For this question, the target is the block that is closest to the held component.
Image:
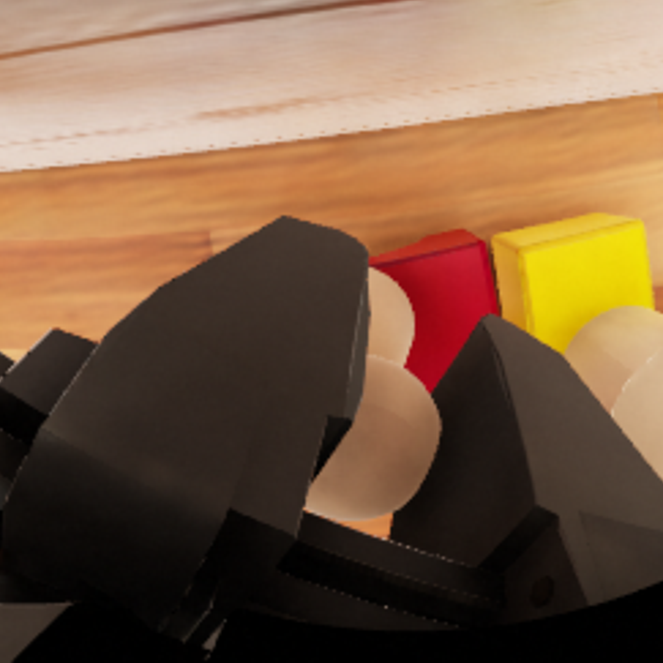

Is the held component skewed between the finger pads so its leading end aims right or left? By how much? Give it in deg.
1° right
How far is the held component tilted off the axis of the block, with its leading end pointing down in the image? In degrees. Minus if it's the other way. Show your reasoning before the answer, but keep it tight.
Leading end at (349, 326)
50 mm back along its center line: (352, 436)
If it were straight, that would be at (339, 425)
The difference has a component of 10.3 px down in the image
At about 7.68 px/mm, that's 10.3 / 7.68 = 1.3 mm
Its rear end leans asin(1.3 / 50) = 1° that way, so its leading end points up in the image
Answer: -1
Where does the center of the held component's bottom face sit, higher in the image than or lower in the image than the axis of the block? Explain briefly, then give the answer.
Leading end at (349, 326), block at (350, 343)
Gap along the axis ≈ 5.4 mm
Pushed straight on, it lands at (350, 319)
Its miss has a component of 23.1 px up in the image
Scale that way ≈ 4.82 px/mm
Offset = 23.1 / 4.82 = 4.8 mm
Answer: Higher
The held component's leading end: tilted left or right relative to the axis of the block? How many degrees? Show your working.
Leading end at (349, 326)
50 mm back along its center line: (352, 436)
If it were straight, that would be at (339, 425)
The difference has a component of 13.3 px right
At about 8.76 px/mm, that's 13.3 / 8.76 = 1.5 mm
Its rear end leans asin(1.5 / 50) = 2° that way, so its leading end points left
Answer: 2° left
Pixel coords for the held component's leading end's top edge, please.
(349, 264)
